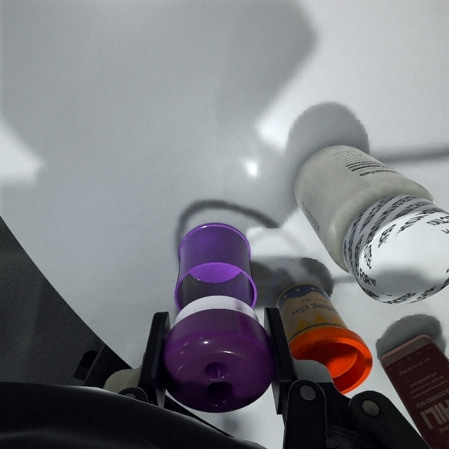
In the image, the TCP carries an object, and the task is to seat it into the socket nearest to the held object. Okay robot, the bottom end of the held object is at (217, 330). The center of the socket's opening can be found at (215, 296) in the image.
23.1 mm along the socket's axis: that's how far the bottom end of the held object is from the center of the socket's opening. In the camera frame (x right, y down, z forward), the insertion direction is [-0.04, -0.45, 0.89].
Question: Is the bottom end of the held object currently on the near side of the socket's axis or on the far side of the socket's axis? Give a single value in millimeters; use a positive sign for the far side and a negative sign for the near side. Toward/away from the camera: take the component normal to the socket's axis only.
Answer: 0.5
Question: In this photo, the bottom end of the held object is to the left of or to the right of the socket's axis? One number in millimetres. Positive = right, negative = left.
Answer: 0.2
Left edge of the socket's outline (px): (176, 298)
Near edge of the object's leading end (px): (216, 295)
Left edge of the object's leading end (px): (173, 331)
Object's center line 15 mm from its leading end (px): (217, 356)
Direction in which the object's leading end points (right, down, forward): [-0.04, -0.43, 0.90]
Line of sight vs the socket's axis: 40°
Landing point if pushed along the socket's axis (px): (216, 297)
